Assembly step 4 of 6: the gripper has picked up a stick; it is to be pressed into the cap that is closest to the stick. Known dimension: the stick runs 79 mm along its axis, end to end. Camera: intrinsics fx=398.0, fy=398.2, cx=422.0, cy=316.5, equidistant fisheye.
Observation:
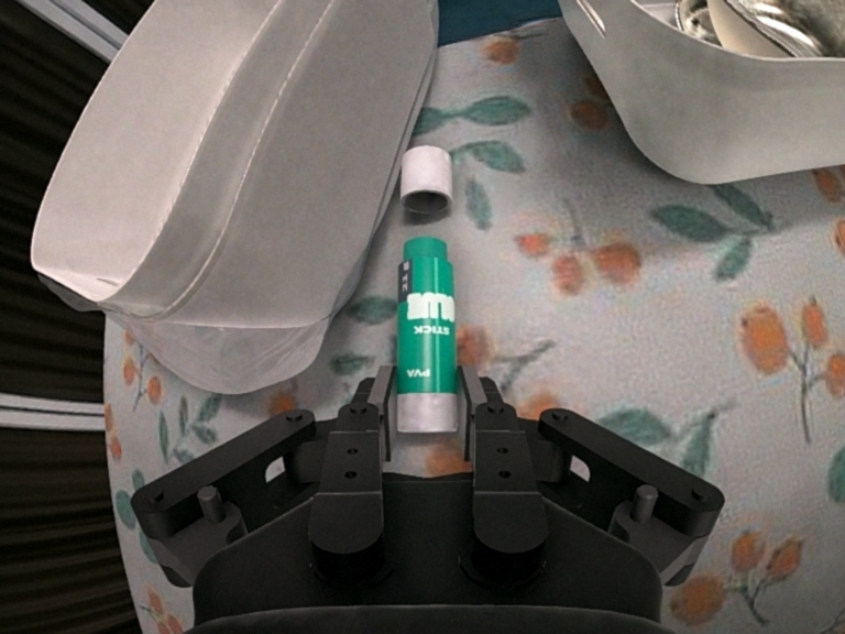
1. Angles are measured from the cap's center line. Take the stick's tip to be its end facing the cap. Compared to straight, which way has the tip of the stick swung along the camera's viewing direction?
Away from the camera
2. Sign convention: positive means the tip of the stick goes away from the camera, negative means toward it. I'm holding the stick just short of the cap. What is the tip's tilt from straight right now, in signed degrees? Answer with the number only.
4
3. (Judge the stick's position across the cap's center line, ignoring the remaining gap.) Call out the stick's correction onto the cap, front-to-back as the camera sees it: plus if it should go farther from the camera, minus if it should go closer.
+2.2 mm
